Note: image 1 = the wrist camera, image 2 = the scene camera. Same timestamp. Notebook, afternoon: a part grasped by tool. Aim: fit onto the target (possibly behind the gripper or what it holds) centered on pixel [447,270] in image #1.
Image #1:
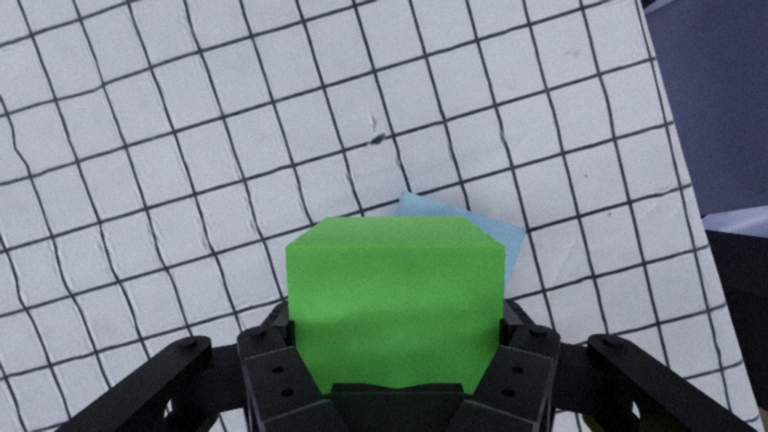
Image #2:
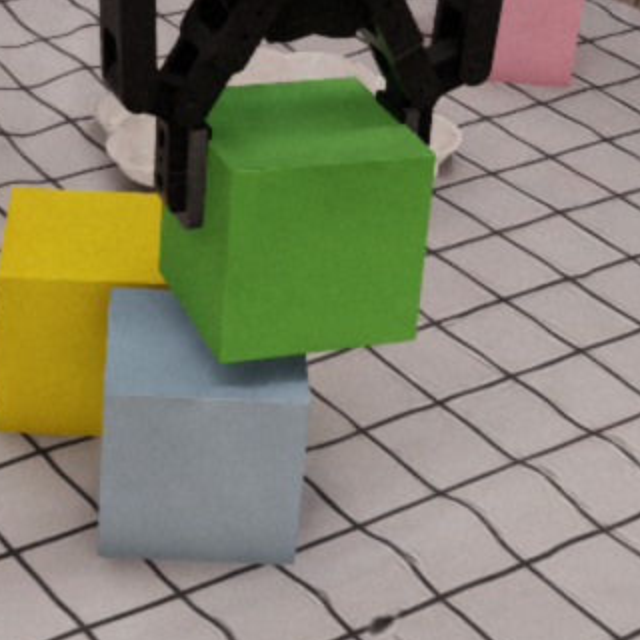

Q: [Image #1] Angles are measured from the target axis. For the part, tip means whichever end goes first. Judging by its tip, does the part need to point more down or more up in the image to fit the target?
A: down
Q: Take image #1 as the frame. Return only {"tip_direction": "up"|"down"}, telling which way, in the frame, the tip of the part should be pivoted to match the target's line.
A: {"tip_direction": "down"}
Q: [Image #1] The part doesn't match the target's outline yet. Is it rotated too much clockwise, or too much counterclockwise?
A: It's rotated too much counterclockwise.
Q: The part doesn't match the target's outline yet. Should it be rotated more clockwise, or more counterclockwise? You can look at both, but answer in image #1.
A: It should be rotated more clockwise.
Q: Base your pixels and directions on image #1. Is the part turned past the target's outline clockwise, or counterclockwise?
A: counterclockwise
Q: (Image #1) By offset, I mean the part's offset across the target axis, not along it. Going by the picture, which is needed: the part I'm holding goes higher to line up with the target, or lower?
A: higher
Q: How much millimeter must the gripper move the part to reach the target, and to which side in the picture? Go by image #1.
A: 29.2 mm to the right
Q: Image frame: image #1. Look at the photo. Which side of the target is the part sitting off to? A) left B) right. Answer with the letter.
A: A
